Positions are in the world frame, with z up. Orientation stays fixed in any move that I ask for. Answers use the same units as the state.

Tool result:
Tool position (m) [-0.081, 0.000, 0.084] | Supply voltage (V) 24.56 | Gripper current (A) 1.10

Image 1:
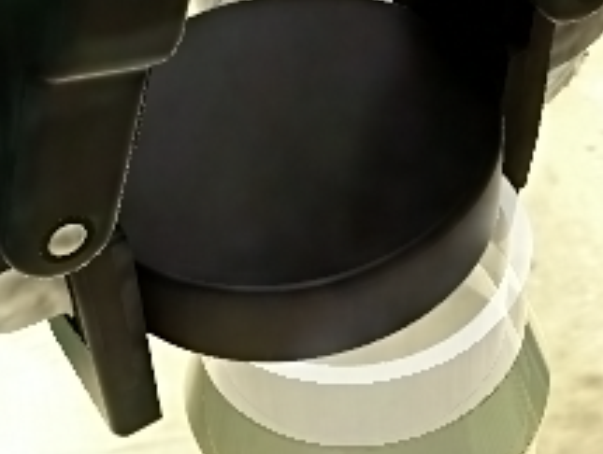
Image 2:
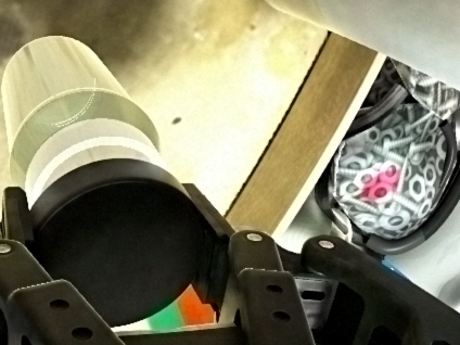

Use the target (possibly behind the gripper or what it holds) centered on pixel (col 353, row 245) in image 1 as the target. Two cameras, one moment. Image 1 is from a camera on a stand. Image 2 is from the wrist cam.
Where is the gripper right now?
[-0.081, 0.000, 0.084]
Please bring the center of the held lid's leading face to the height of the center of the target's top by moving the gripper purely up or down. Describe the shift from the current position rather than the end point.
[0.000, 0.000, 0.000]
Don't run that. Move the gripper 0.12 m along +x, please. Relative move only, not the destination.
[0.120, 0.000, 0.000]
